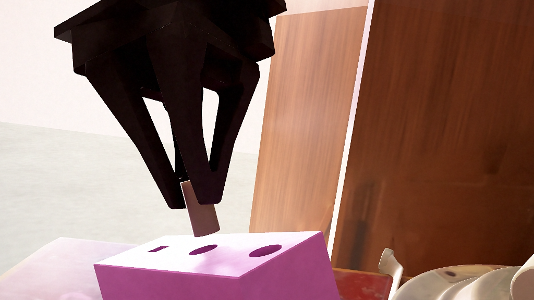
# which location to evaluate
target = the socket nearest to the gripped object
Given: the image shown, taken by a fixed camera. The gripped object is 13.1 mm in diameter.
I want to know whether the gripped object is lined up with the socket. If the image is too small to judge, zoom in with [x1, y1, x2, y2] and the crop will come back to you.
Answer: [150, 190, 250, 290]
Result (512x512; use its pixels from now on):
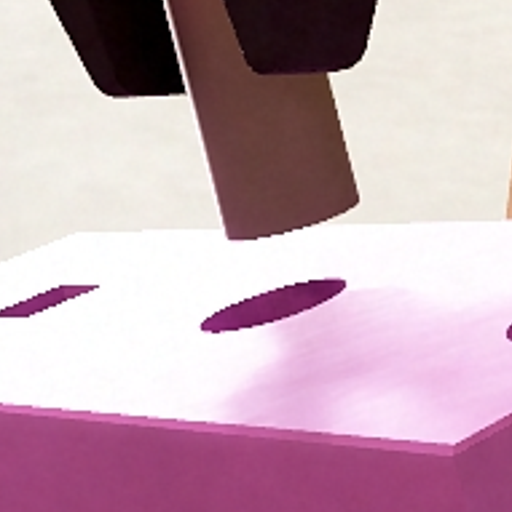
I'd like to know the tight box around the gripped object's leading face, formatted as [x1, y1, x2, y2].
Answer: [224, 199, 360, 242]
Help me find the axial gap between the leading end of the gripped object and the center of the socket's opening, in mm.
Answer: 7 mm
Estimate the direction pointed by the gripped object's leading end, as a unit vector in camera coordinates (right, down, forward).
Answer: [0.25, 0.97, 0.00]
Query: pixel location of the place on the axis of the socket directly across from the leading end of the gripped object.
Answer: [253, 229]
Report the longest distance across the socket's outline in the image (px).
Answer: 154 px
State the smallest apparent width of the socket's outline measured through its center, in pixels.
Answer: 31 px
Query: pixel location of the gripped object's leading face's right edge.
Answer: [360, 201]
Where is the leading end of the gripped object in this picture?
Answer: [293, 220]
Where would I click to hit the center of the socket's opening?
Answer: [274, 304]
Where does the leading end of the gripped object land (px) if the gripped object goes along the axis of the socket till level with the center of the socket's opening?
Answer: [313, 295]
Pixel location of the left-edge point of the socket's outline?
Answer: [198, 327]
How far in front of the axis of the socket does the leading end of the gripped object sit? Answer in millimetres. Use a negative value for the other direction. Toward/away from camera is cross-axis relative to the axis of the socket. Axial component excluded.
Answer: 1
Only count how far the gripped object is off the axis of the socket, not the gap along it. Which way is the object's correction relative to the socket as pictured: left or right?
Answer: Left
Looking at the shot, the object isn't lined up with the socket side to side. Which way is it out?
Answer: Right
